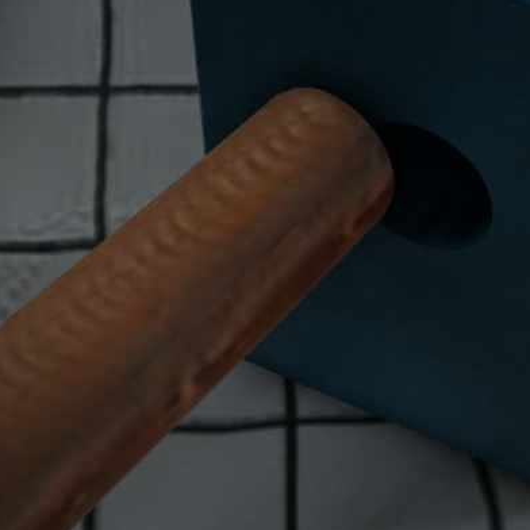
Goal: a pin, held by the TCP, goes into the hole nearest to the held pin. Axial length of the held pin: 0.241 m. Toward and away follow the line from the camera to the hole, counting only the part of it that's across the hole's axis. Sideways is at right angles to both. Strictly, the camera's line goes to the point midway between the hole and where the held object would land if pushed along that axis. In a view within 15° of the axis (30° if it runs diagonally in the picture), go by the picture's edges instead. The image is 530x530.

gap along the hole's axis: 1.7 mm
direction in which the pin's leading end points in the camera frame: [0.57, -0.63, 0.53]
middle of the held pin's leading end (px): (335, 151)
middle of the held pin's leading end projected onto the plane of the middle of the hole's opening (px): (340, 144)
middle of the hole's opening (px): (417, 188)
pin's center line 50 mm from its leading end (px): (124, 338)
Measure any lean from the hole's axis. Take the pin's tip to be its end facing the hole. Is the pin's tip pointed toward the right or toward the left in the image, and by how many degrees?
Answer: Toward the right, 9.5°
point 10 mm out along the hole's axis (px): (389, 228)
